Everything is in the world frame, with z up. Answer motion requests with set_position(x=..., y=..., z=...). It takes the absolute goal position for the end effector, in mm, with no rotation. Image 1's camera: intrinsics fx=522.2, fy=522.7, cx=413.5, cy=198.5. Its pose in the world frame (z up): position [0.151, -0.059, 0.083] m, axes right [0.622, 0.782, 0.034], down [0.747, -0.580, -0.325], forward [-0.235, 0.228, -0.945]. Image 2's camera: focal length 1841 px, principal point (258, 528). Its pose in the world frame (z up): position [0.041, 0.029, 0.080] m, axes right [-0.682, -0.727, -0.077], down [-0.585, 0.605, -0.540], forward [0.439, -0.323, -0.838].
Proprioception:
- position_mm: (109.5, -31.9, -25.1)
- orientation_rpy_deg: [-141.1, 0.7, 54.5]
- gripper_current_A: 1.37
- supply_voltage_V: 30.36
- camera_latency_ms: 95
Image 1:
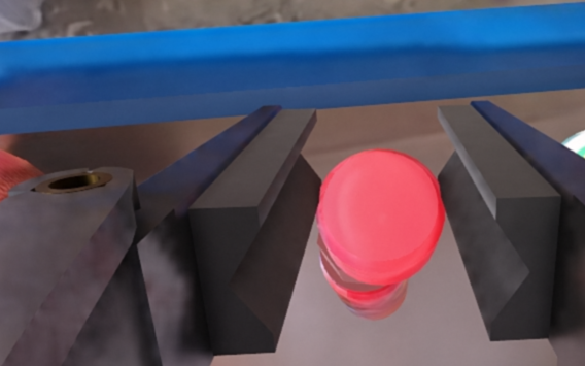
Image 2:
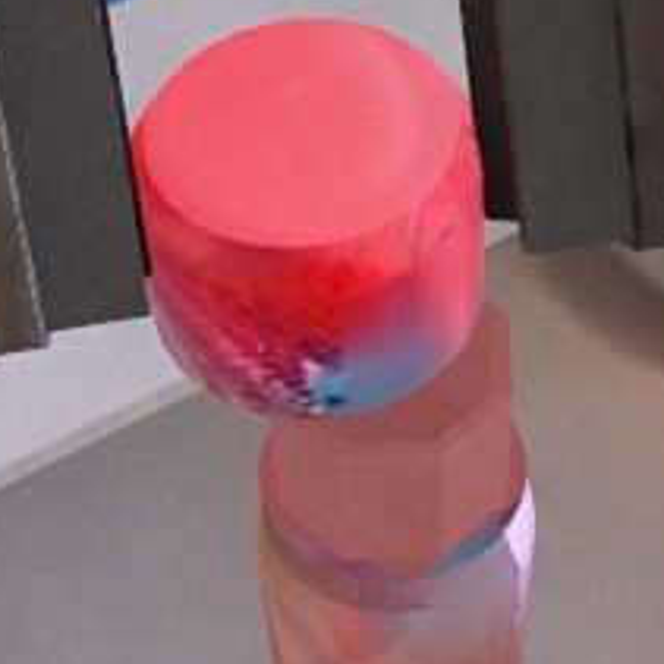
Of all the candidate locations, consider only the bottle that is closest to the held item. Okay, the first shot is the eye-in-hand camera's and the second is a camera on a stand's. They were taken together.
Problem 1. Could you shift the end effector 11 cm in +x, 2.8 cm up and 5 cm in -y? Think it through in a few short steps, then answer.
Now at (109.5, -31.9, -25.1)
Move by (110.0, -50.0, 28.0)
x: 109.5 + 110.0 = 219.5
y: -31.9 - 50.0 = -81.9
z: -25.1 + 28.0 = 2.9
Final answer: set_position(x=219.5, y=-81.9, z=2.9)
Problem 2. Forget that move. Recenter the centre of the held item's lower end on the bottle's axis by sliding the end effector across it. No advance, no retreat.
set_position(x=104.7, y=-35.6, z=-25.1)
